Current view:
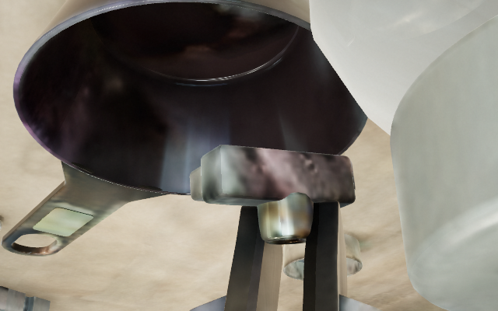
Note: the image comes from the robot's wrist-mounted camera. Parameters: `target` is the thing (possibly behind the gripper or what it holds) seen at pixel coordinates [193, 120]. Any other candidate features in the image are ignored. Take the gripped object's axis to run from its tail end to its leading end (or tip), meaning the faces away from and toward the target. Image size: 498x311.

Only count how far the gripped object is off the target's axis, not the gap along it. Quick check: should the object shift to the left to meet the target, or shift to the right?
It should shift to the left.

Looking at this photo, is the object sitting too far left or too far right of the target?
It's sitting too far right.

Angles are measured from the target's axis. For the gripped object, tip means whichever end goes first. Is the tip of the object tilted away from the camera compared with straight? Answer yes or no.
no

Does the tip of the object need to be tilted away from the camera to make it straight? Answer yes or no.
yes

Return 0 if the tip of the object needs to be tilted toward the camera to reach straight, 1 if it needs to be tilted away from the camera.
1

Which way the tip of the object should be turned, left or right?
It should be turned to the right.

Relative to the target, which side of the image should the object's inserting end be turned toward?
Right

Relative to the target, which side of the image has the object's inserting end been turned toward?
Left

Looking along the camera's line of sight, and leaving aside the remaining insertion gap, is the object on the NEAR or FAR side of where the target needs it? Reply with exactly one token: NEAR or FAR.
NEAR
